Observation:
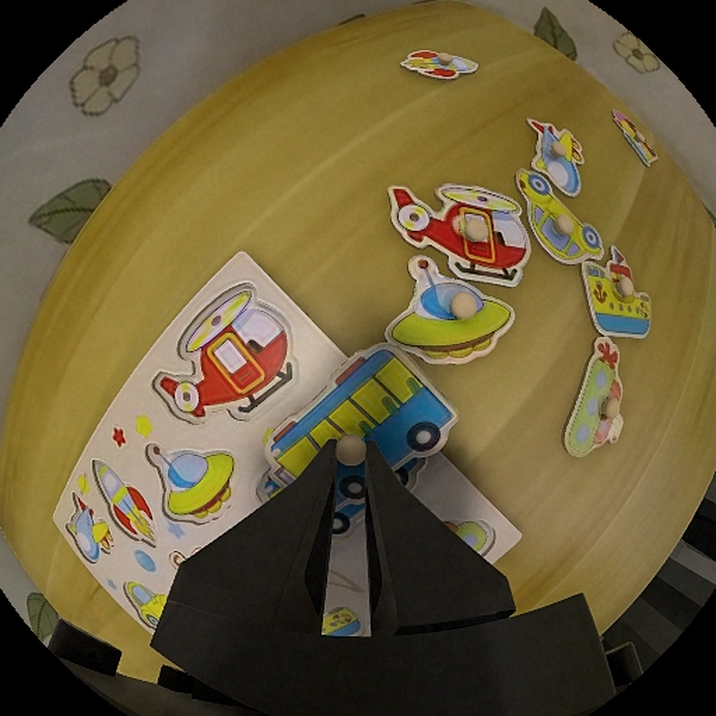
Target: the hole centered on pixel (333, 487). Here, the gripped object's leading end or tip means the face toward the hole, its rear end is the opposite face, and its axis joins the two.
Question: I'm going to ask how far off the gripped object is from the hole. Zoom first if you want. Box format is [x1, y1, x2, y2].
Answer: [220, 210, 620, 610]
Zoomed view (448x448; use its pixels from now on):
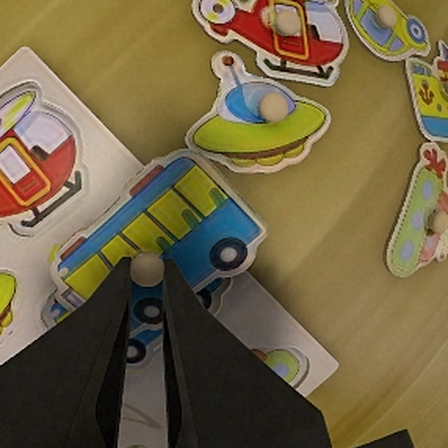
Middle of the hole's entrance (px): (127, 310)
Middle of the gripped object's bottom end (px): (149, 259)
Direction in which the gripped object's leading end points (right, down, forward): [0.02, -0.23, 0.97]
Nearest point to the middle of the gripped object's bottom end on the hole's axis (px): (125, 321)
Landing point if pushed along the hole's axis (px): (150, 252)

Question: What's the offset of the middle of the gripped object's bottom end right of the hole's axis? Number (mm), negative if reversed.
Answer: 4.9

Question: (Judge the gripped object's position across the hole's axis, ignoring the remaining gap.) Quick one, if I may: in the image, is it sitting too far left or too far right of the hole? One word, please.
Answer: right

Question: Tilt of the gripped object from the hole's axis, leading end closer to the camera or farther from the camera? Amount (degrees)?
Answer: Closer, 15°

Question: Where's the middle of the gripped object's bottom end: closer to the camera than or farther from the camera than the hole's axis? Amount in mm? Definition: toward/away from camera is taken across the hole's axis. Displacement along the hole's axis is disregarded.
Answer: Closer, 26.2 mm

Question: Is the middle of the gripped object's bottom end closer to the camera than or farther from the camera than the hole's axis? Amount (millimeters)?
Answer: Closer, 26.2 mm
